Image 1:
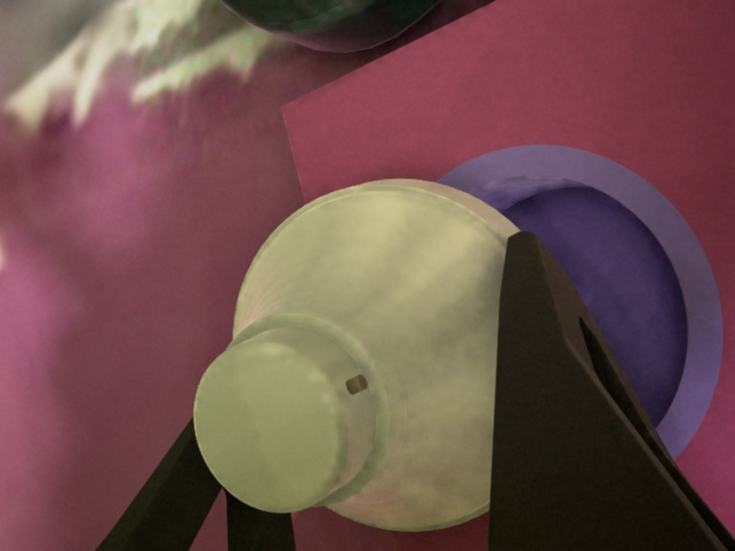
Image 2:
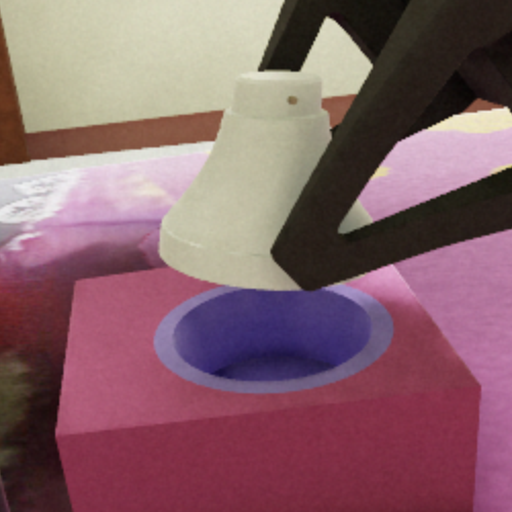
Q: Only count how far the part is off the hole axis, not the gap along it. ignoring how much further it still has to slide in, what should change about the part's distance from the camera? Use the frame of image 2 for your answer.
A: make it farther
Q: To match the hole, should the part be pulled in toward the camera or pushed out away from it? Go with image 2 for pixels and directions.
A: Pushed out
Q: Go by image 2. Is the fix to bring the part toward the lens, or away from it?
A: Away from the lens, 12 mm.
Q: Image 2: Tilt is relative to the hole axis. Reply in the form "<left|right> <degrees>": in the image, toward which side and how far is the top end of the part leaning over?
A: right 8
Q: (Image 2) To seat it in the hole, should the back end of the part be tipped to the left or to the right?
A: left
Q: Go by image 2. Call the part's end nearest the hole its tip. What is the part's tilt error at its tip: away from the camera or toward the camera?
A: The tip is off by 5° toward the camera.
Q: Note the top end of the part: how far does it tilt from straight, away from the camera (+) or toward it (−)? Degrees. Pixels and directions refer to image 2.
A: 5°
